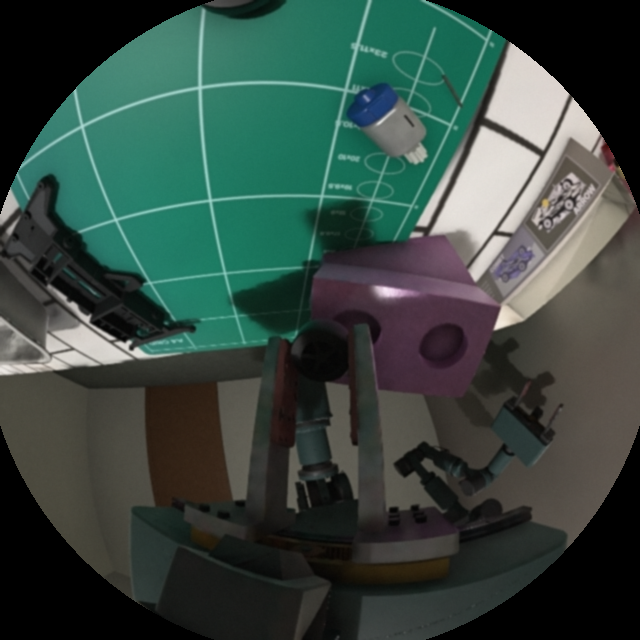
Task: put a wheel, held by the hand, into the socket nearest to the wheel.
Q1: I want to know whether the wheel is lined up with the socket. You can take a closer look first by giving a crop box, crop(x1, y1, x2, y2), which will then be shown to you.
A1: crop(250, 250, 400, 400)
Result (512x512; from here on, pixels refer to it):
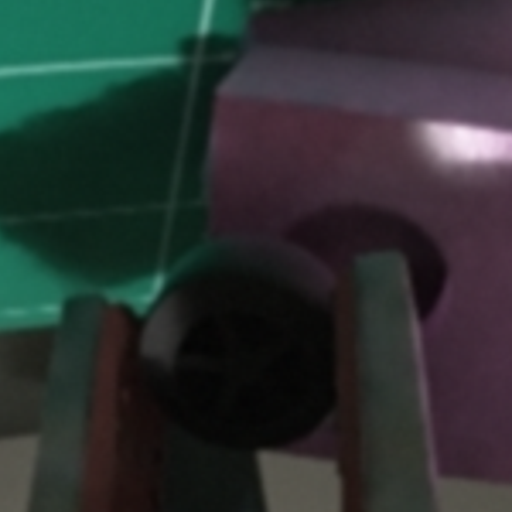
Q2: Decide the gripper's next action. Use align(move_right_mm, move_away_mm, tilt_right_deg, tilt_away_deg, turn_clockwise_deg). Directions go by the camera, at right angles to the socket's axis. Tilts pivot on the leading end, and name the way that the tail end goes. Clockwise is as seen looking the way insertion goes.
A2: align(11.7, 0.6, 0, 4, 0)
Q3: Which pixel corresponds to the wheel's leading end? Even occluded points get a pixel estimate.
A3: x=255, y=323
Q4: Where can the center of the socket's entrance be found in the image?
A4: x=354, y=291
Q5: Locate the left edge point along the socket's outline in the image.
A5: x=262, y=269
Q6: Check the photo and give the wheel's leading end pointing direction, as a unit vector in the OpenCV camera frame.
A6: [0.18, -0.37, 0.91]
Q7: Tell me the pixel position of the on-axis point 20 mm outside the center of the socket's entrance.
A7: x=343, y=373
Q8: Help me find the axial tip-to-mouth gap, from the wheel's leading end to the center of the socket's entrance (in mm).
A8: 15 mm
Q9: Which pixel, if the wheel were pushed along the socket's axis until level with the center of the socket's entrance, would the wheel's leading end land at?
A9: x=273, y=268
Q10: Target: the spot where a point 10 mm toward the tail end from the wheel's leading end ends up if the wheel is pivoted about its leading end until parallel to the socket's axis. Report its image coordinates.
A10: x=239, y=369
